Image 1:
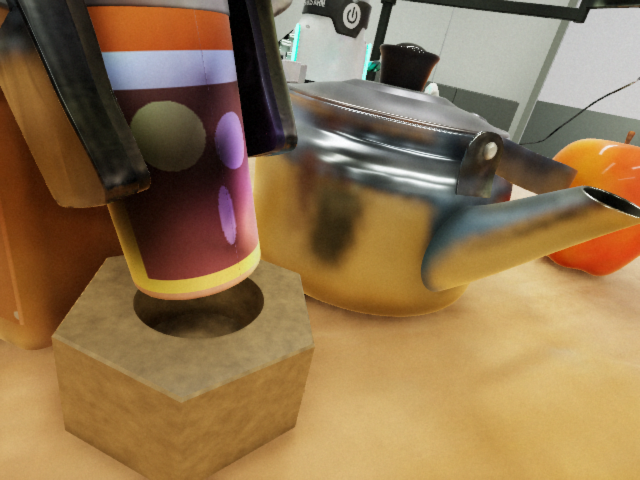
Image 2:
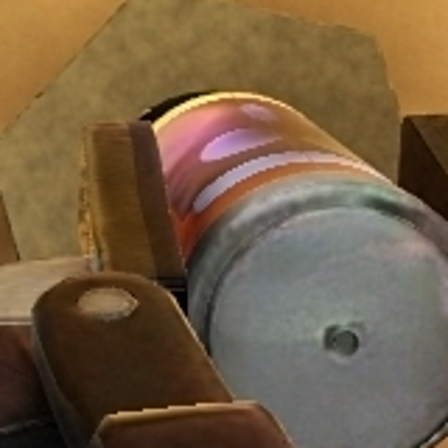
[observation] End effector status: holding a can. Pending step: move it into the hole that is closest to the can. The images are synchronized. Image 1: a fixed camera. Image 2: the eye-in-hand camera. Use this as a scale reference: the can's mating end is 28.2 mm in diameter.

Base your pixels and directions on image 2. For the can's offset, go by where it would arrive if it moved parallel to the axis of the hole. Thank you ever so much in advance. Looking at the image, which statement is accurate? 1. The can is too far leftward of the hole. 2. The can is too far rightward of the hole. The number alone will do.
2
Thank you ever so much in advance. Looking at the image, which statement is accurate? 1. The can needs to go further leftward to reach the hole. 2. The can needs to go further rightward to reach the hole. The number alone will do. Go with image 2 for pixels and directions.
1
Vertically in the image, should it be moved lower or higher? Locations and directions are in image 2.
Lower
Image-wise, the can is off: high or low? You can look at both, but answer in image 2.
High
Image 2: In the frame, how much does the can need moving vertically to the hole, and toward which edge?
1.6 mm, toward the bottom edge
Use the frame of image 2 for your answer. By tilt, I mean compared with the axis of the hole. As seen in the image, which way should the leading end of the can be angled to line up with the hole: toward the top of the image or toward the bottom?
bottom
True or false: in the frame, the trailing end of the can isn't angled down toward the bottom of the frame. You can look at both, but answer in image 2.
False
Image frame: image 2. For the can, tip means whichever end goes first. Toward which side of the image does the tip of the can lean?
Left
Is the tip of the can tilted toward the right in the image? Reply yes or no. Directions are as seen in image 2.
no
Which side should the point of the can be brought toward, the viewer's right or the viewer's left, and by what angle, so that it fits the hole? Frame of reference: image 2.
The viewer's right, 8.5°
